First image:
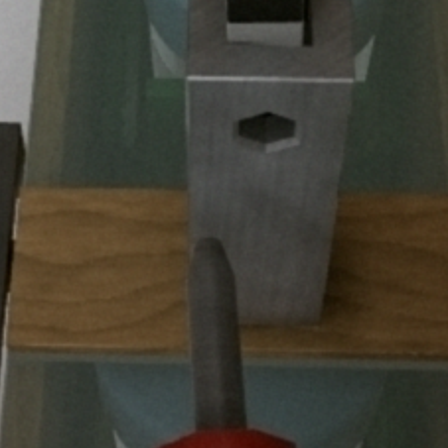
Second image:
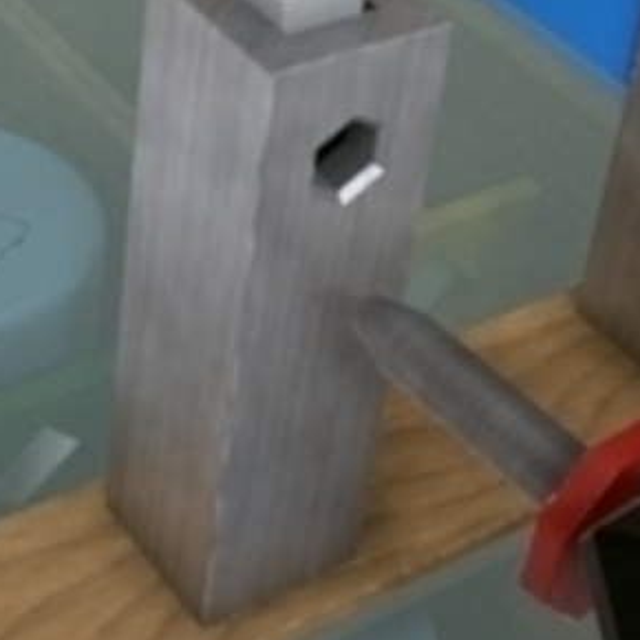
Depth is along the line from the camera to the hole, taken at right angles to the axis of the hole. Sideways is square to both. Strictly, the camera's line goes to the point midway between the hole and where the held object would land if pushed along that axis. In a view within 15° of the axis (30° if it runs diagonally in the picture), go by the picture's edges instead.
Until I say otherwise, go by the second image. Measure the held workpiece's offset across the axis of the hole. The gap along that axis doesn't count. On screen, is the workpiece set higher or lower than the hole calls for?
lower
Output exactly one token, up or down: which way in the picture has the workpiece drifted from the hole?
down
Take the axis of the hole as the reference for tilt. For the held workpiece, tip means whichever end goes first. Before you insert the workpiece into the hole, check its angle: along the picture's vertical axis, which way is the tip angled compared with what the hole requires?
Down
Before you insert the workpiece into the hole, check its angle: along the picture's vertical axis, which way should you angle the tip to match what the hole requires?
Up
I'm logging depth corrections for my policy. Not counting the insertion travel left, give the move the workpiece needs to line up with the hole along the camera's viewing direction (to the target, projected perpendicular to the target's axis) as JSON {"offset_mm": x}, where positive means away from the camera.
{"offset_mm": 1}
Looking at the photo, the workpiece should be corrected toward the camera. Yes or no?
No
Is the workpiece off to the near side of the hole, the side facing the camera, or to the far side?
near
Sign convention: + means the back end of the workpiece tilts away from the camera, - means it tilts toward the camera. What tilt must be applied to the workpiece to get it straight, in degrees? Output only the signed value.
-3
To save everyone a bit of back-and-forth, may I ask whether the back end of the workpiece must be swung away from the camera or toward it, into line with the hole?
Toward
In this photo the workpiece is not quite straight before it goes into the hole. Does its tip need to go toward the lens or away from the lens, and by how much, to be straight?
Away from the lens, 3°
